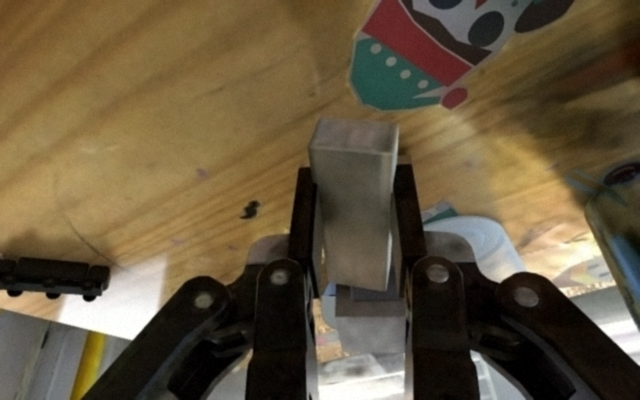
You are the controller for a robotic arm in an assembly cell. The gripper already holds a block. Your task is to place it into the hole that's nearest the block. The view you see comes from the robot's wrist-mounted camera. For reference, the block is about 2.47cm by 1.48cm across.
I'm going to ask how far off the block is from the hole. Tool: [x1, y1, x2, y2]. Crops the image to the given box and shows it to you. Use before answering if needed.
[200, 70, 480, 350]
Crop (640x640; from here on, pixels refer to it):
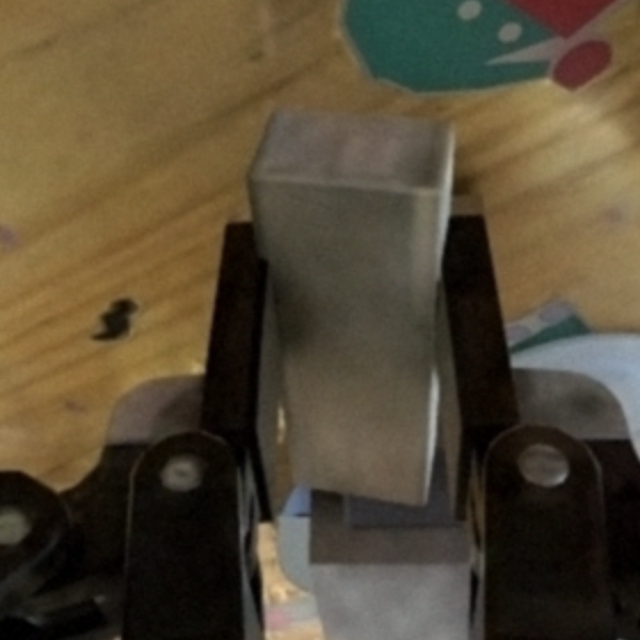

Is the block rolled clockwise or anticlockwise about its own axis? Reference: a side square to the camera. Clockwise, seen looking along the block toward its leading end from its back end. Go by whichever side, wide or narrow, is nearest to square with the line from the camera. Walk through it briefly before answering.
Across its leading end, its midline runs from [301, 453] to [430, 473]
Square to the camera, that would run from [300, 464] to [430, 461]
So it's rolled about 12° clockwise
Answer: clockwise

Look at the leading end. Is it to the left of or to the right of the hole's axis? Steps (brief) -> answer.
Leading end at [365, 463], hole at [411, 487]
Gap along the axis ≈ 4.1 mm
Pushed straight in, it lands at [365, 472]
Its miss has a component of 45.9 px to the left
Scale that way ≈ 5.27 px/mm
Offset = 45.9 / 5.27 = 8.7 mm
Answer: left

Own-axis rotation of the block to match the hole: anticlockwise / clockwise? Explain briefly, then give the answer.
Across its leading end, its midline runs from [301, 453] to [430, 473]
Matched to the hole, that would run from [300, 463] to [431, 462]
So it's rolled about 11° clockwise
Answer: anticlockwise

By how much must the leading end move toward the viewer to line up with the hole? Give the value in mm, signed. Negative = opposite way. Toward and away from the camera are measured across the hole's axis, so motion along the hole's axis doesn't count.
2.9

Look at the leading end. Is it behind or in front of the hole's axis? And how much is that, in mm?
2.9 mm behind

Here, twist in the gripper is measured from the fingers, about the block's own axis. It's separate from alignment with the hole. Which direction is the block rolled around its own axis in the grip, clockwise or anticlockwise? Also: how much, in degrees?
11° clockwise

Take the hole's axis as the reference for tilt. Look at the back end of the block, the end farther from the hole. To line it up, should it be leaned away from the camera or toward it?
Toward it

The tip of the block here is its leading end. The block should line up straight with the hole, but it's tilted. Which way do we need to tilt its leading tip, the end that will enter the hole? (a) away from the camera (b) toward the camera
a
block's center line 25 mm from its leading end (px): [361, 383]
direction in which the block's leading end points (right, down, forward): [0.10, 0.67, 0.74]
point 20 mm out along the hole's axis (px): [413, 437]
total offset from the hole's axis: 9.2 mm
